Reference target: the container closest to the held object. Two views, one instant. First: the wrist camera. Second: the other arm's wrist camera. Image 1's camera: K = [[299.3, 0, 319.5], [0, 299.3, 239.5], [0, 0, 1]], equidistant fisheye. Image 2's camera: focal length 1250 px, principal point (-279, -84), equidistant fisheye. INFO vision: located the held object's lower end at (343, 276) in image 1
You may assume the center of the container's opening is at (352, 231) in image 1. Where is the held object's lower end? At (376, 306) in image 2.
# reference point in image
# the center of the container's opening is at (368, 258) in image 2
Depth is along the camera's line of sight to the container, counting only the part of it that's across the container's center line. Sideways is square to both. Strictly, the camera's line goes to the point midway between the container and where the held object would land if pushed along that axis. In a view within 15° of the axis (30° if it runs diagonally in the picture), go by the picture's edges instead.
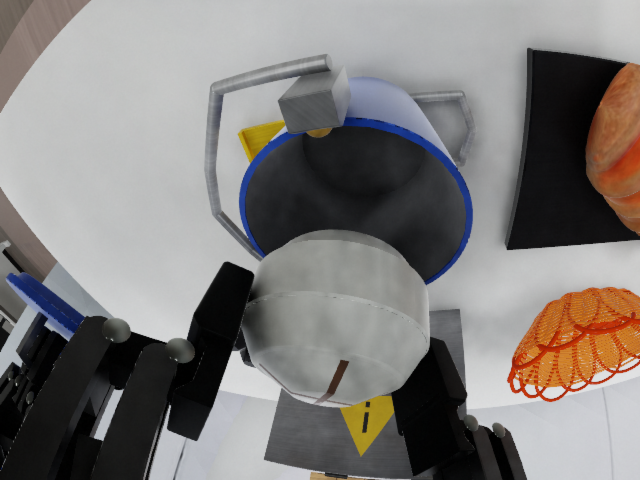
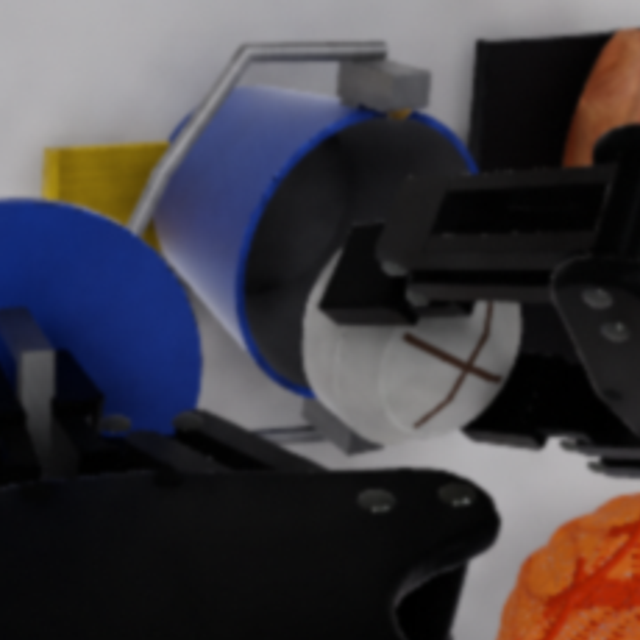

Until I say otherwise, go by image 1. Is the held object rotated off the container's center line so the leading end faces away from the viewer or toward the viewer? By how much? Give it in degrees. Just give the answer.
toward, 1 degree

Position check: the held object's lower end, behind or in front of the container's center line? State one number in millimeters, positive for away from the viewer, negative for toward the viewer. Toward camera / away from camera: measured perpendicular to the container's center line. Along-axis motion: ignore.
7.7

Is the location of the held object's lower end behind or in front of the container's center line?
behind
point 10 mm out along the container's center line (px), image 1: (348, 259)
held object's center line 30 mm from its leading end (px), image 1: (325, 382)
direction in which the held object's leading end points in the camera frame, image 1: [0.17, -0.72, 0.67]
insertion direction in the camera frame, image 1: [0.17, -0.70, 0.69]
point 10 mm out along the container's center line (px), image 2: (393, 272)
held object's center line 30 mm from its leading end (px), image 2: (456, 359)
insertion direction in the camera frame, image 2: [-0.06, -0.05, 1.00]
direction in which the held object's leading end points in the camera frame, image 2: [-0.06, -0.07, 1.00]
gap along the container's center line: 9.6 mm
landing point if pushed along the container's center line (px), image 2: (353, 291)
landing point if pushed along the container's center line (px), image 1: (347, 250)

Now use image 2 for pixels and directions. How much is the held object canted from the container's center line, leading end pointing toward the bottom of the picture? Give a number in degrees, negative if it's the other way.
-1

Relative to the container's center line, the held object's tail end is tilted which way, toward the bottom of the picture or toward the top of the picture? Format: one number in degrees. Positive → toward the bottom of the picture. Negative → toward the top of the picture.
1
